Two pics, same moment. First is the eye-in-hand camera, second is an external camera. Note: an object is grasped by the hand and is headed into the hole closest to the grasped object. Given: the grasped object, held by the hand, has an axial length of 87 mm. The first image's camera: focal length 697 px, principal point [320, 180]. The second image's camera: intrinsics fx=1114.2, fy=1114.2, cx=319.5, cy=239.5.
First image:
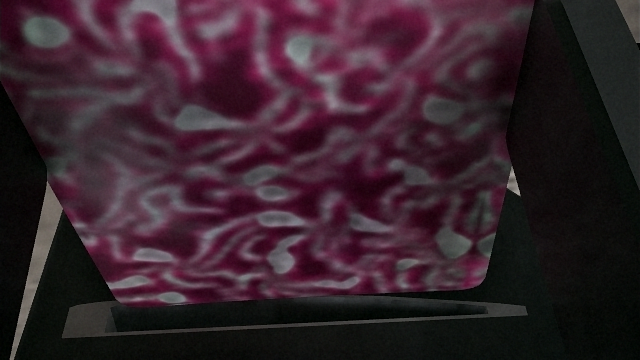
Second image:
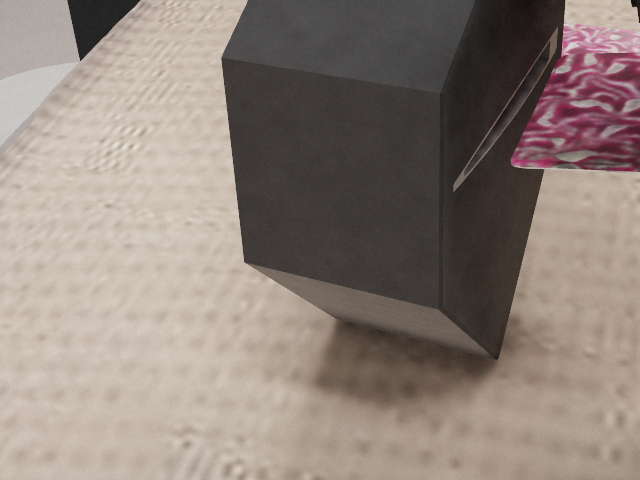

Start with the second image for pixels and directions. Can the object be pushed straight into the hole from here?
No. Swing the object's rear end 8° toward the bottom of the picture, pivoting on its leading end. Then slide it straight in.
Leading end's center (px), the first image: [301, 297]
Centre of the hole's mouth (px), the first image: [300, 307]
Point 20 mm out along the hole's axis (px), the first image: [300, 228]
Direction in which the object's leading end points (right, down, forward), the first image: [0.06, 0.64, 0.77]
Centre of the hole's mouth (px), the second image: [510, 111]
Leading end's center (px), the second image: [535, 106]
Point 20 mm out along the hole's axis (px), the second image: [595, 125]
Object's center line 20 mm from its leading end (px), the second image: [624, 108]
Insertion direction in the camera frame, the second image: [-0.90, -0.20, 0.39]
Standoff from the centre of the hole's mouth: 0.6 cm
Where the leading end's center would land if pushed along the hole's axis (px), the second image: [510, 102]
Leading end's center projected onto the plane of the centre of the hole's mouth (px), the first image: [300, 319]
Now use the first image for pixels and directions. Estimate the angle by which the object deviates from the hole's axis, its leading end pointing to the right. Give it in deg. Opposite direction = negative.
5
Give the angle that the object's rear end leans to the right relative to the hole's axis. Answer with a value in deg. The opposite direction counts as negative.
-5
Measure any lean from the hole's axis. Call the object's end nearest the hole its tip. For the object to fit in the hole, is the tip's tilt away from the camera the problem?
Yes
